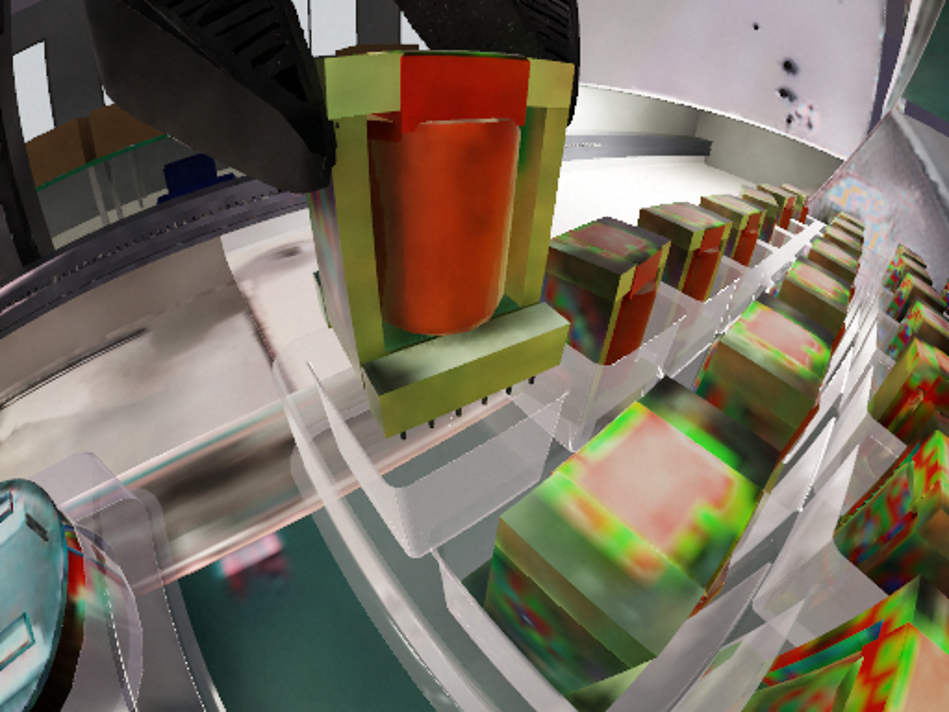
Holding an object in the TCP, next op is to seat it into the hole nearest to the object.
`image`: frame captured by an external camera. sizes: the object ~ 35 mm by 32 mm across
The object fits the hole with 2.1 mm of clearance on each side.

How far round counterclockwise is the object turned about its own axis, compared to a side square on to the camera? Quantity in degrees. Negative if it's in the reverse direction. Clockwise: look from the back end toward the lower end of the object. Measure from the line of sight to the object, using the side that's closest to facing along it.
26.2

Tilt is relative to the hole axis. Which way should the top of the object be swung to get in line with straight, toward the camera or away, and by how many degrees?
Away from the camera, 3.1°

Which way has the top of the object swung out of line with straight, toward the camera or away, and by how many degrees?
Toward the camera, 3.1°

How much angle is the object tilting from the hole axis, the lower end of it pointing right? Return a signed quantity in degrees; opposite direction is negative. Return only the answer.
-1.1

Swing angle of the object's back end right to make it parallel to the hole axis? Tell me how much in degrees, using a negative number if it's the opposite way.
-1.1
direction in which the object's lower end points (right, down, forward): [-0.05, 0.74, 0.67]
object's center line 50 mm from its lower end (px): [430, 67]
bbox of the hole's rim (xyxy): [301, 295, 578, 494]

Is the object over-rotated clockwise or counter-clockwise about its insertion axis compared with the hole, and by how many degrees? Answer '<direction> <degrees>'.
clockwise 5.3
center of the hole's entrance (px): [431, 369]
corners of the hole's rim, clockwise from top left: [301, 353], [456, 295], [578, 385], [390, 494]
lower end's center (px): [430, 355]
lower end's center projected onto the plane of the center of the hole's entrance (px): [431, 369]
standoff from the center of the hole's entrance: 3 mm

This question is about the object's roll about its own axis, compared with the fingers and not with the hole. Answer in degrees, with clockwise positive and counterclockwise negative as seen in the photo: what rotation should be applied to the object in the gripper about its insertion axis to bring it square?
-5.8°

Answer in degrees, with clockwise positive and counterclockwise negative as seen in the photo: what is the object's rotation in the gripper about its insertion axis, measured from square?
+5.8°
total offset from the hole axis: 0 mm
